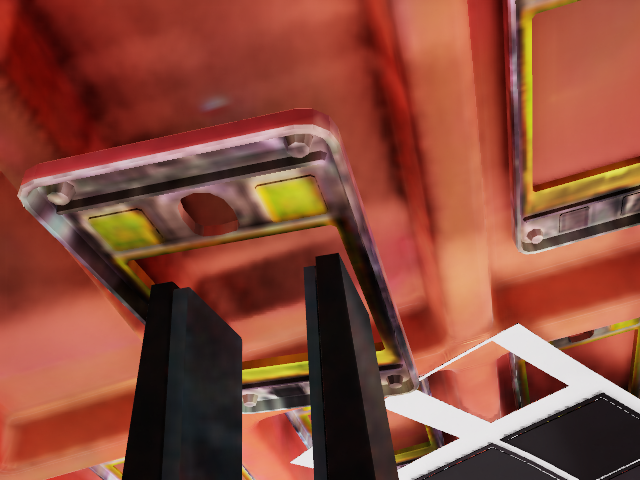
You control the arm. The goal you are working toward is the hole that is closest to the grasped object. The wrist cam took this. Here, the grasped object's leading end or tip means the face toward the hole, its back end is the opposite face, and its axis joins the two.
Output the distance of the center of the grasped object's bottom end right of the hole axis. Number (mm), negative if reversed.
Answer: -4
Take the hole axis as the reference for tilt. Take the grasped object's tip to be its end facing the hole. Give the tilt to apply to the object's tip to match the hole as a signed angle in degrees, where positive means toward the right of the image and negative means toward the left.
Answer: -7°
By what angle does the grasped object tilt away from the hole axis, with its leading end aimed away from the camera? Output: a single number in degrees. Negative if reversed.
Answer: -8
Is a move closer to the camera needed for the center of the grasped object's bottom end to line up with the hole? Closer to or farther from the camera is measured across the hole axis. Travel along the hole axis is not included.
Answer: Yes
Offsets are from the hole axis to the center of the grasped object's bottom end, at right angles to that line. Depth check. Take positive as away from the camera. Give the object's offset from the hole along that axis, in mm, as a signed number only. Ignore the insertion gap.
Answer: +2
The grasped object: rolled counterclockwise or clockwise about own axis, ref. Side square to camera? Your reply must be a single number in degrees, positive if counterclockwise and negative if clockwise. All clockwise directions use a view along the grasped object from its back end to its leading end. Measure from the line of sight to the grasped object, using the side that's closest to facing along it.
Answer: 19
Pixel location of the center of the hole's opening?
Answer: (280, 229)
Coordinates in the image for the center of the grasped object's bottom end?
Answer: (267, 296)
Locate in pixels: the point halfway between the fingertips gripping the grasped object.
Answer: (268, 305)
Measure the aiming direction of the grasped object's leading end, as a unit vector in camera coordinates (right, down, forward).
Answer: [-0.03, -0.81, 0.59]
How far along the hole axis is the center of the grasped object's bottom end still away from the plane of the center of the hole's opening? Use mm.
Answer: 16 mm
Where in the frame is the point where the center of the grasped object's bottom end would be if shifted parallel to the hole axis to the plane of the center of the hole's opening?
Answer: (261, 239)
